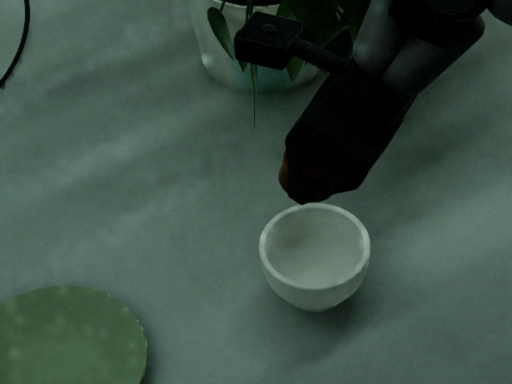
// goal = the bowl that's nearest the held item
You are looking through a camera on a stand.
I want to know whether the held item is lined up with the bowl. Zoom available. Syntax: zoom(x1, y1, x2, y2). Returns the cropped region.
zoom(150, 124, 410, 384)
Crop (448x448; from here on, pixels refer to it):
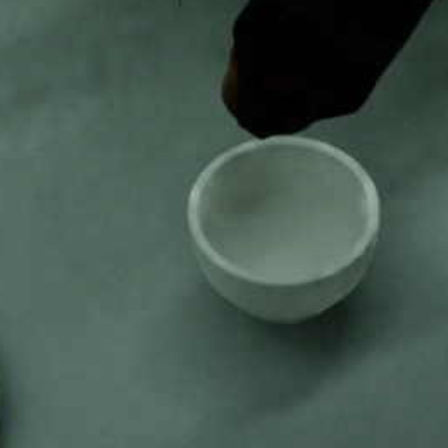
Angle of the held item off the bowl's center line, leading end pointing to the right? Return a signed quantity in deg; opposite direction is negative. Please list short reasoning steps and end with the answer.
Leading end at (270, 99)
20 mm back along its center line: (279, 70)
If it were straight, that would be at (269, 71)
The difference has a component of 9.4 px to the right
At about 2.15 px/mm, that's 9.4 / 2.15 = 4.4 mm
Its top leans asin(4.4 / 20) = 13° that way, so its leading end points to the left
So: -13
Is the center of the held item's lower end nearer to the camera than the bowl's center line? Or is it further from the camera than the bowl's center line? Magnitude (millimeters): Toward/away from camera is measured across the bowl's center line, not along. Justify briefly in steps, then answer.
Leading end at (270, 99), bowl at (283, 208)
Gap along the axis ≈ 111.9 mm
Pushed straight in, it lands at (274, 246)
Its miss has a component of 38.2 px nearer to the camera
Scale that way ≈ 1.56 px/mm
Offset = 38.2 / 1.56 = 24.5 mm
So: nearer, 24.5 mm
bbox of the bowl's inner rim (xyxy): [198, 142, 369, 275]
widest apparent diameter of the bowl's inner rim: 172 px
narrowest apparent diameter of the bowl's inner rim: 133 px
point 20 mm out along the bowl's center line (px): (283, 183)
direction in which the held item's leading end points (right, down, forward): [-0.18, 0.68, 0.71]
